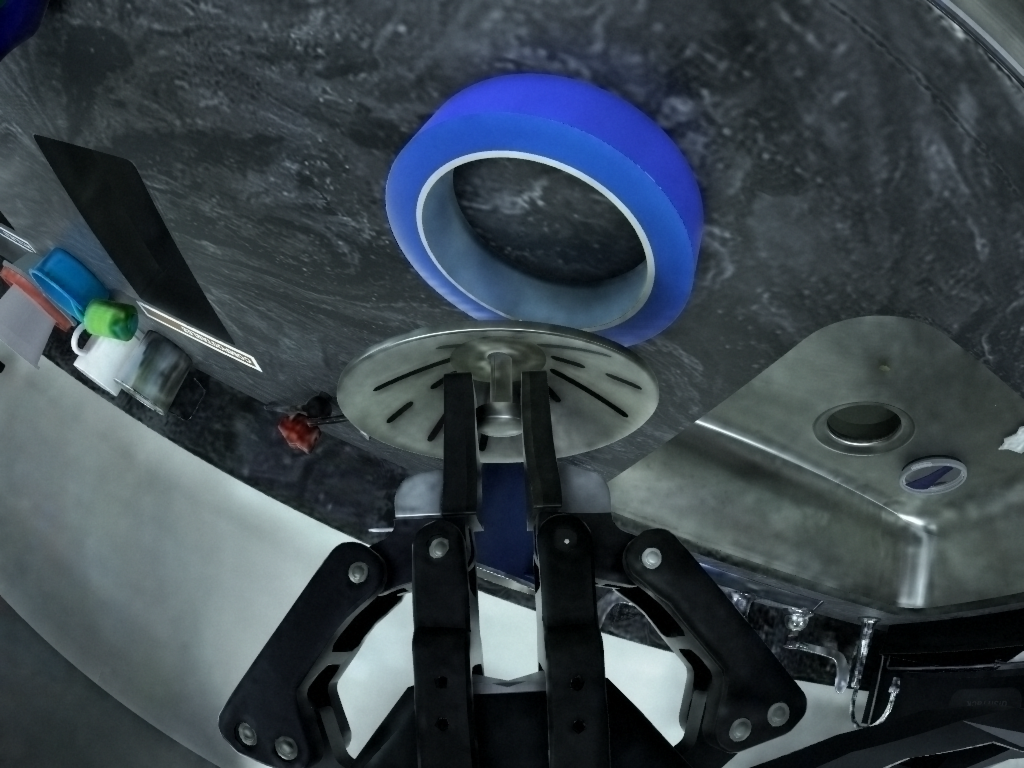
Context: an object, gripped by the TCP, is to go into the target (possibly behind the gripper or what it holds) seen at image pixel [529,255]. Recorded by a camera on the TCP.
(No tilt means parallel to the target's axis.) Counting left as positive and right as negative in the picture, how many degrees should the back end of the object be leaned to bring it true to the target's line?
20°

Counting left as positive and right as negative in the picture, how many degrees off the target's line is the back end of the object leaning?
-20°

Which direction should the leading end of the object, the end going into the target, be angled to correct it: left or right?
right

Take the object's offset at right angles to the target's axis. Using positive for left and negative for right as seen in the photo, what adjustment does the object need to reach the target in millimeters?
+4 mm
